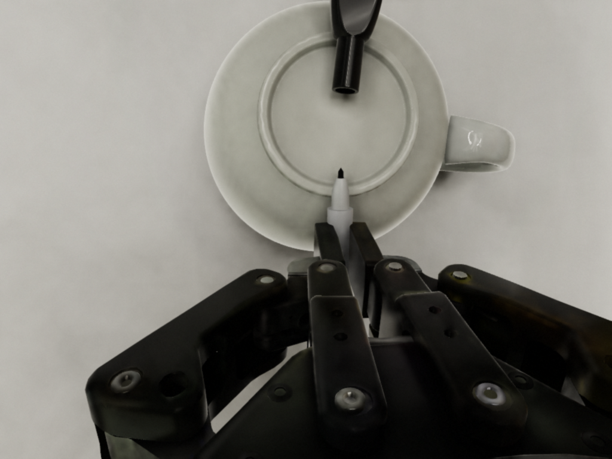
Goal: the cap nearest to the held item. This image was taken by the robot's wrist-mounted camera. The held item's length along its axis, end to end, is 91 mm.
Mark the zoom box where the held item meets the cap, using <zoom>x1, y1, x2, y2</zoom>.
<zoom>250, 70, 430, 250</zoom>
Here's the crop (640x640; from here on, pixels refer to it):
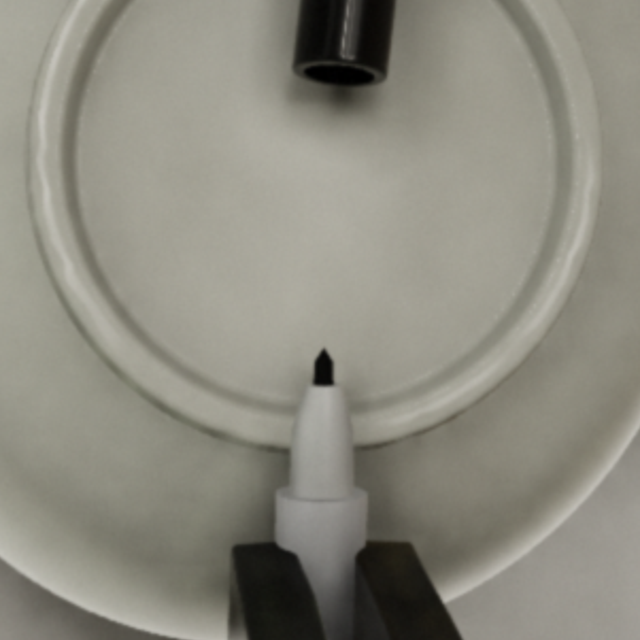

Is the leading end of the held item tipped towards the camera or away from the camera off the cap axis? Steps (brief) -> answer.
If it were straight, the held item would be seen about 85° from end-on
It's seen about 97° from end-on
Its tail end leans 97 - 85 = 12° away from the camera, so its leading end points towards the camera
Final answer: Towards

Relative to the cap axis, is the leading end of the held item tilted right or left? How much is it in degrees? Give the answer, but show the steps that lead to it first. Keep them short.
Leading end at (324, 347)
20 mm back along its center line: (320, 527)
If it were straight, that would be at (302, 531)
The difference has a component of 17.8 px right
At about 9.13 px/mm, that's 17.8 / 9.13 = 1.9 mm
Its tail end leans asin(1.9 / 20) = 5° that way, so its leading end points left
Final answer: 5° left

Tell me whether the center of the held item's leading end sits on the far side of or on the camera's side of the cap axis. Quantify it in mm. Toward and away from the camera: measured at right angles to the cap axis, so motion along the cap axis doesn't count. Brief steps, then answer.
Leading end at (324, 347), cap at (339, 74)
Gap along the axis ≈ 28.1 mm
Pushed straight in, it lands at (354, 83)
Its miss has a component of 7.5 px away from the camera
Scale that way ≈ 2.55 px/mm
Offset = 7.5 / 2.55 = 2.9 mm
Final answer: 2.9 mm to the far side

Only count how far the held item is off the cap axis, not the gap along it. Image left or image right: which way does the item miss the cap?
Image right

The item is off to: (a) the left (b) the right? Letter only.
b
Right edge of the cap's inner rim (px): (374, 77)
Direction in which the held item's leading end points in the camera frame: [0.00, -0.97, -0.26]
